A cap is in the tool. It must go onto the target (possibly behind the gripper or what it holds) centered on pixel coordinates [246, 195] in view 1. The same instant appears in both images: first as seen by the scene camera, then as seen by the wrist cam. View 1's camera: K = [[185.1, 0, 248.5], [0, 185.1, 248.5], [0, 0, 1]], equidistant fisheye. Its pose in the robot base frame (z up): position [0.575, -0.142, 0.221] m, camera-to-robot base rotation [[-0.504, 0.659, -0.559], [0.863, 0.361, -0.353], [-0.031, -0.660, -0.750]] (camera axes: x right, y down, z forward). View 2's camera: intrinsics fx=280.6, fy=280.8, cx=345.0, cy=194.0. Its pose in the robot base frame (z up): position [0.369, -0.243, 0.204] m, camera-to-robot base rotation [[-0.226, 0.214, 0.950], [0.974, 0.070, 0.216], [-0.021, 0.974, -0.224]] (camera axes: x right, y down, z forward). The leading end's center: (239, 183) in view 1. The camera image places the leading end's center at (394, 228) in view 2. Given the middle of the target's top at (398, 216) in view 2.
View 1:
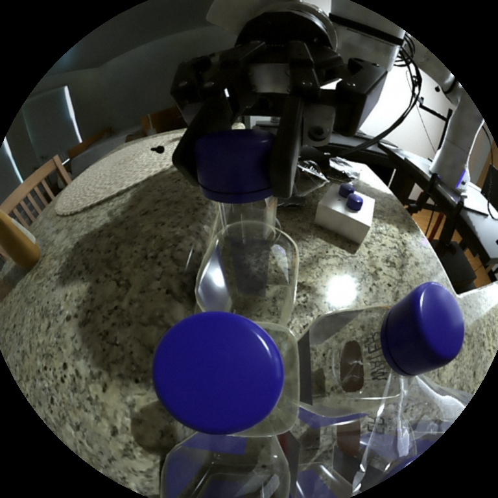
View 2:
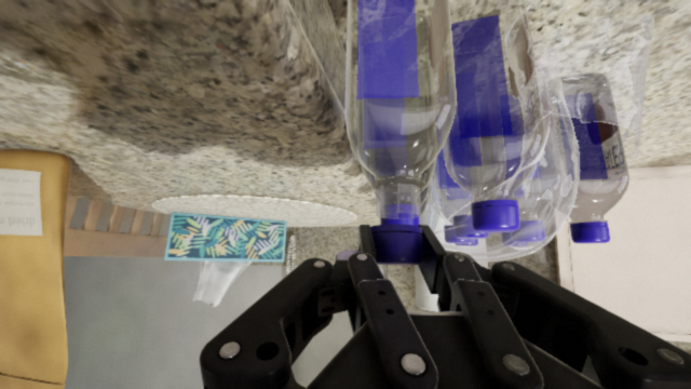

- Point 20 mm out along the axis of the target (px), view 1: (244, 151)
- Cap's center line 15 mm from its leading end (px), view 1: (237, 146)
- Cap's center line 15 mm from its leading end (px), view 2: (395, 255)
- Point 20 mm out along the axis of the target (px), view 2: (399, 251)
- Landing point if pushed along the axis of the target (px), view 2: (394, 216)
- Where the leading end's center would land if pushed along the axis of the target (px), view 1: (240, 198)
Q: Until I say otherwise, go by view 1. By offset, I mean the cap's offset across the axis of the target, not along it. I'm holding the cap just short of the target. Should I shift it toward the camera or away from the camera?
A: I should shift it away from the camera.
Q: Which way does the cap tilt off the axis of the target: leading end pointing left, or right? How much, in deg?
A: 1° left
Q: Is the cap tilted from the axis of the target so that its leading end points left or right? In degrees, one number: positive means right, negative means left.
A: -1
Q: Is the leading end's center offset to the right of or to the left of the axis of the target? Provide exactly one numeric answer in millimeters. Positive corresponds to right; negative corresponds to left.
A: -2.6
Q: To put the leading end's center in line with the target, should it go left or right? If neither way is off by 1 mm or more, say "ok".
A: Right
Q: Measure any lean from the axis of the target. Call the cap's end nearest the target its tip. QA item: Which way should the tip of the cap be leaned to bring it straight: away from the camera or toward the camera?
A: The tip should be leaned 3° away from the camera.
